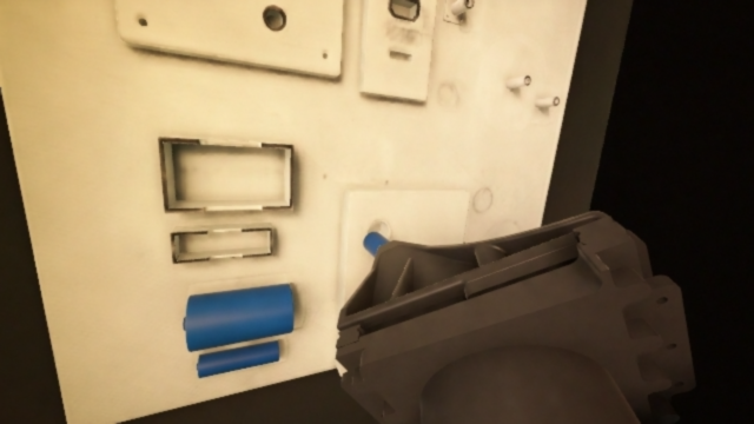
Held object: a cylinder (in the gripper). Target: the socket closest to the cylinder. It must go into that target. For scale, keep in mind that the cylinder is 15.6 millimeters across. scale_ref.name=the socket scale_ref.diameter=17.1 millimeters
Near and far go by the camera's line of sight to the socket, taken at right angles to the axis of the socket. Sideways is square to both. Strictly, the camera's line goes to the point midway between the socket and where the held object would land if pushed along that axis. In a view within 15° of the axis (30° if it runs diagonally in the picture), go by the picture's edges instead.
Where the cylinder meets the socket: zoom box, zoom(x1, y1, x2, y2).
zoom(300, 180, 420, 300)
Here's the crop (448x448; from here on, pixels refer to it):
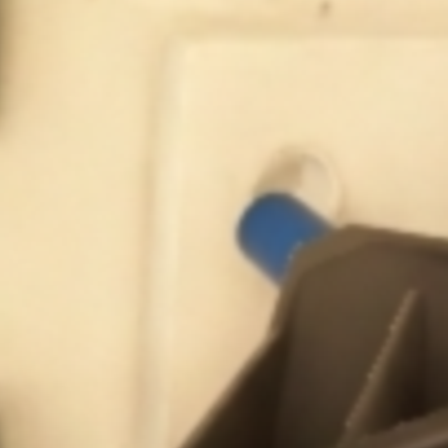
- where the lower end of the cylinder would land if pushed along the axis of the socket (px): (269, 226)
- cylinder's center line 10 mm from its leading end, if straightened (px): (294, 246)
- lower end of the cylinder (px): (273, 229)
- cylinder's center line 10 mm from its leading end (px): (293, 246)
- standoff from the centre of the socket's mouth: 2 mm
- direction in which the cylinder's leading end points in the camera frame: [-0.39, -0.23, 0.89]
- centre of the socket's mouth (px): (293, 195)
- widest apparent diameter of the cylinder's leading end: 80 px
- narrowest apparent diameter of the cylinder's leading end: 70 px
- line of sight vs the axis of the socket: 31°
